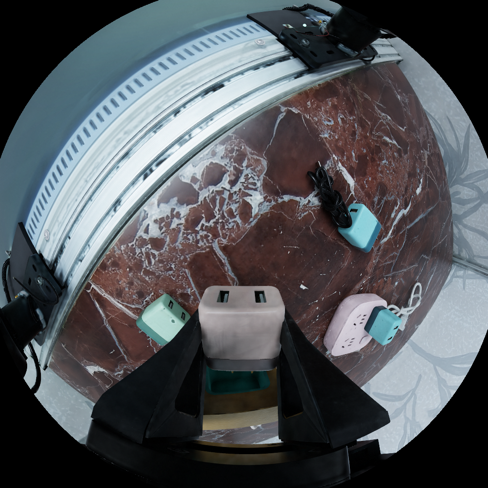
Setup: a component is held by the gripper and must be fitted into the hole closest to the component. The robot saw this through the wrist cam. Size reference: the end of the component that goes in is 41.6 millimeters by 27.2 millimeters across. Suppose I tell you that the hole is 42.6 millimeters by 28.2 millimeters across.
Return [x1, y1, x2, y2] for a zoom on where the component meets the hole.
[170, 280, 360, 470]
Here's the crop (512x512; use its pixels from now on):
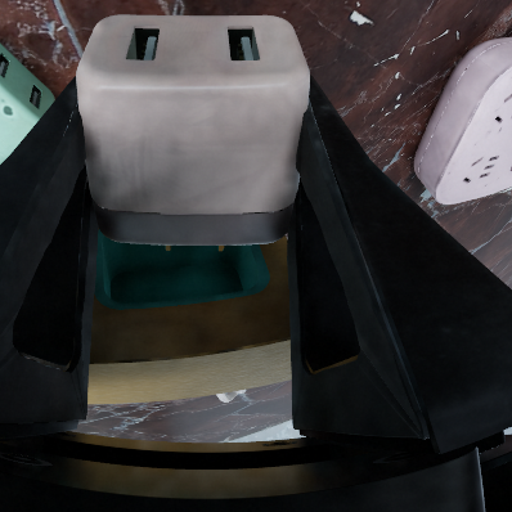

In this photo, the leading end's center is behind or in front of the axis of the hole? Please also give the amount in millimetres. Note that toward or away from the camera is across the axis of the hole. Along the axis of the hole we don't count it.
7.4 mm in front

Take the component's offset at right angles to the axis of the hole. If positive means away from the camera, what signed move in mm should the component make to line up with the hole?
+7.4 mm

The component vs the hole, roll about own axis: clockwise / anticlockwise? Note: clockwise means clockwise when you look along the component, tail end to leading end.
Clockwise

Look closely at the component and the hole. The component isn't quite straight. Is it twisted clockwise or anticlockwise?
clockwise

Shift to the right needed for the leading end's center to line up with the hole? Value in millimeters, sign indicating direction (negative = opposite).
-4.2

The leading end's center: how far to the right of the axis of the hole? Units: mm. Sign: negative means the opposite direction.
4.2

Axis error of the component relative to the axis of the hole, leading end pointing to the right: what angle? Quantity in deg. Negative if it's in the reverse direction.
1
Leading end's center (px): [194, 244]
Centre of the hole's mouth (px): [178, 259]
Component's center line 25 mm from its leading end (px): [194, 180]
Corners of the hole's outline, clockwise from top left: [101, 228], [240, 216], [264, 287], [104, 304]
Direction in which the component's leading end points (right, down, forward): [0.00, 0.97, 0.23]
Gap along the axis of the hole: 18.5 mm
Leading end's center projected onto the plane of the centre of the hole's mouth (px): [193, 280]
